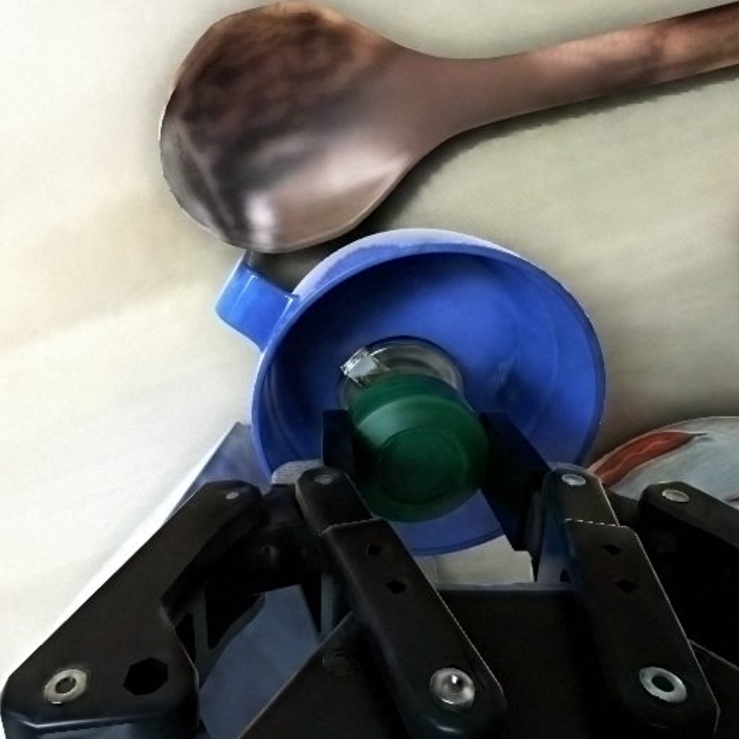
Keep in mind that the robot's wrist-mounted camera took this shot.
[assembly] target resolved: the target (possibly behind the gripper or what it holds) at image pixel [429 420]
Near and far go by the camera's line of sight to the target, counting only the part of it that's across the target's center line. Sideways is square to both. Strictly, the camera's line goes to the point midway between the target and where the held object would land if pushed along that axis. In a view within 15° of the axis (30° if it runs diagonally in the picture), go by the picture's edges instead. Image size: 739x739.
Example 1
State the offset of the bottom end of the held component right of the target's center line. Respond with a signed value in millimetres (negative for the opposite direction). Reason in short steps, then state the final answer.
Leading end at [407, 434], target at [429, 420]
Gap along the axis ≈ 2.8 mm
Pushed straight in, it lands at [405, 429]
Its miss has a component of 25.5 px left
Scale that way ≈ 3.3 px/mm
Offset = 25.5 / 3.3 = 7.7 mm
=> -7.7
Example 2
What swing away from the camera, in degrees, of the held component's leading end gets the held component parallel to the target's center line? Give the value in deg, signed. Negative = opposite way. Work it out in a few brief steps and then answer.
Leading end at [407, 434]
10 mm back along its center line: [413, 451]
If it were straight, that would be at [413, 452]
The difference has a component of 1.1 px closer to the camera
At about 2.94 px/mm, that's 1.1 / 2.94 = 0.4 mm
Its rear end leans asin(0.4 / 10) = 2° that way, so its leading end points farther from the camera
=> -2
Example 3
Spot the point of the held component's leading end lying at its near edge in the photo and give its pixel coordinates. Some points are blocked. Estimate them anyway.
[385, 377]
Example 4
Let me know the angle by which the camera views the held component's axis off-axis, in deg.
31
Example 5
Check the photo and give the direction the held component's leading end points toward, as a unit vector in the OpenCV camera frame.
[-0.03, -0.38, 0.92]
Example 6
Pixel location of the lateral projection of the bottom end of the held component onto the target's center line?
[431, 425]
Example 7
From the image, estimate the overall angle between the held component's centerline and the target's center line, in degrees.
2
